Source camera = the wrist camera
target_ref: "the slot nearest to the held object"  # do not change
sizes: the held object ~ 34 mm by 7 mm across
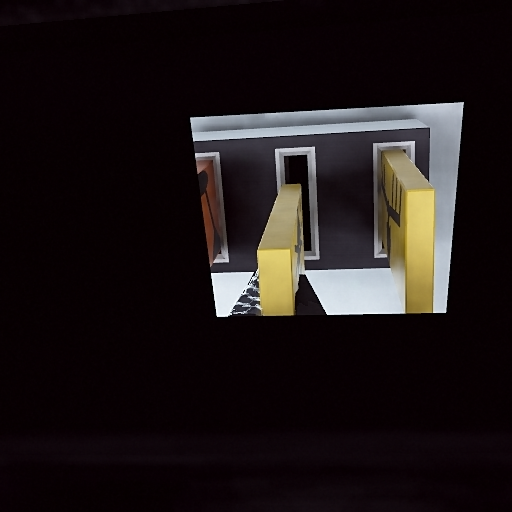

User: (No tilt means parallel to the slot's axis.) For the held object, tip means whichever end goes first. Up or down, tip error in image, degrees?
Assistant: Down 3°

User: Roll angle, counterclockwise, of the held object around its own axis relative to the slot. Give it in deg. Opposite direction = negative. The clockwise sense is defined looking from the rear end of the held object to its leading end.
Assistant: -1

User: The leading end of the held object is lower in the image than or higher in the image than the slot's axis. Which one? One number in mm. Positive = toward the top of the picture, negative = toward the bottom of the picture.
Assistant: -8.4

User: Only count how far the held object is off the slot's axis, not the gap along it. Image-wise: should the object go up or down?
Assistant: Up

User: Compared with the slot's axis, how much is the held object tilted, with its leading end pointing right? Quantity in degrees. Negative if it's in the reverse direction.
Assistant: -1
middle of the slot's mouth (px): (297, 205)
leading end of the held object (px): (293, 231)
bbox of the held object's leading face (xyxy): [281, 183, 304, 277]
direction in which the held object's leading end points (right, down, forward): [0.09, -0.26, 0.96]
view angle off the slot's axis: 13°
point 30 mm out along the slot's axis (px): (292, 227)

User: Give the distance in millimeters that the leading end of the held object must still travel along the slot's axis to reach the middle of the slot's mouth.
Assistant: Hard to tell when looking along the axis: about 0 to 15 mm. A look from the side would settle it.
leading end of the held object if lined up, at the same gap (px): (297, 208)
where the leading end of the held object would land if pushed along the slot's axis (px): (293, 227)
